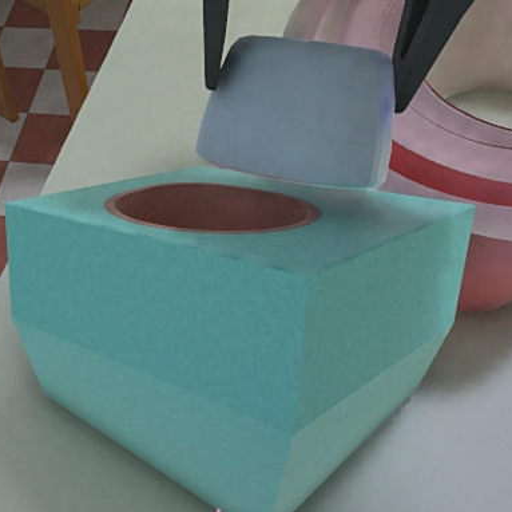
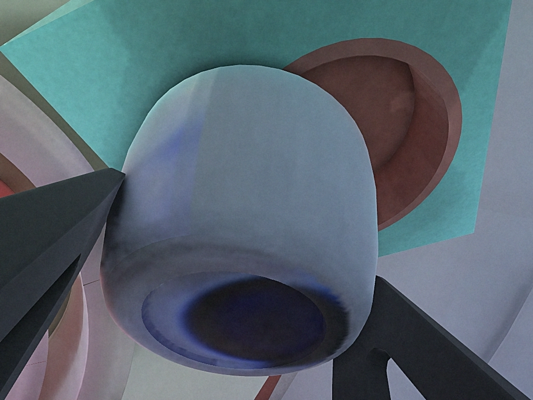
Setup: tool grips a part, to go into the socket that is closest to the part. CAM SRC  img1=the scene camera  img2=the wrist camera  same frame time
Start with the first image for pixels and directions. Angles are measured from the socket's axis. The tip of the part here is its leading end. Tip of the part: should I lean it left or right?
Right.

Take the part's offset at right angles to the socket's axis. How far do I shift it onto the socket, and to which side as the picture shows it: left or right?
23.9 mm to the left

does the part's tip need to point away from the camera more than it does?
yes

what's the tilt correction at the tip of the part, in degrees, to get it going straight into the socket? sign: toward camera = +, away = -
-2°

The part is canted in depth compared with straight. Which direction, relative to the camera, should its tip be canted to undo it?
Away from the camera

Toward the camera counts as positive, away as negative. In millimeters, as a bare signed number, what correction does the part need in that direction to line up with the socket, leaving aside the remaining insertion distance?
12.9
